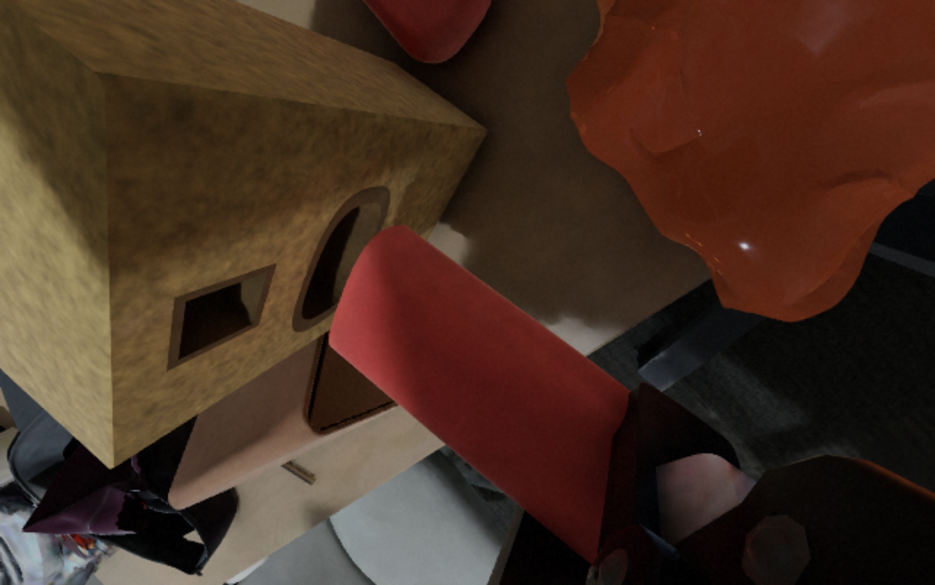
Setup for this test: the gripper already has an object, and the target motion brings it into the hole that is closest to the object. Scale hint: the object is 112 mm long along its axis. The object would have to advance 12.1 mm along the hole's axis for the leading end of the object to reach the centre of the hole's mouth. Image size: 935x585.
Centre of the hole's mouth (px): (341, 264)
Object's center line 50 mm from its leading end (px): (520, 409)
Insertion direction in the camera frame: [-0.79, -0.61, 0.08]
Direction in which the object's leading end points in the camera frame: [-0.79, -0.58, 0.18]
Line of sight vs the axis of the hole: 67°
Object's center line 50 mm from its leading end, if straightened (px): (517, 407)
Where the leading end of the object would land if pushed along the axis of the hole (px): (334, 262)
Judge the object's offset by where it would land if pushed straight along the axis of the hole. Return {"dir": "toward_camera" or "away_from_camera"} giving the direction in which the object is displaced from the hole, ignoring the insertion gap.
{"dir": "toward_camera"}
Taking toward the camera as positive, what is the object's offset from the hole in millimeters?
4.3 mm
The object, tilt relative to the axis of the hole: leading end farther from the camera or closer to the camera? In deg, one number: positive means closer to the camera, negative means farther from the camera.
-6
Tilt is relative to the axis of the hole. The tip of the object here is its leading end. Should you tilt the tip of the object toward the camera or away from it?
toward
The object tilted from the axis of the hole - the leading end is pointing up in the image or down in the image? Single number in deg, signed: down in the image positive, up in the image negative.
0
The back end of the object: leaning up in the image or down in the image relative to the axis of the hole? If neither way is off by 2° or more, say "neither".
neither
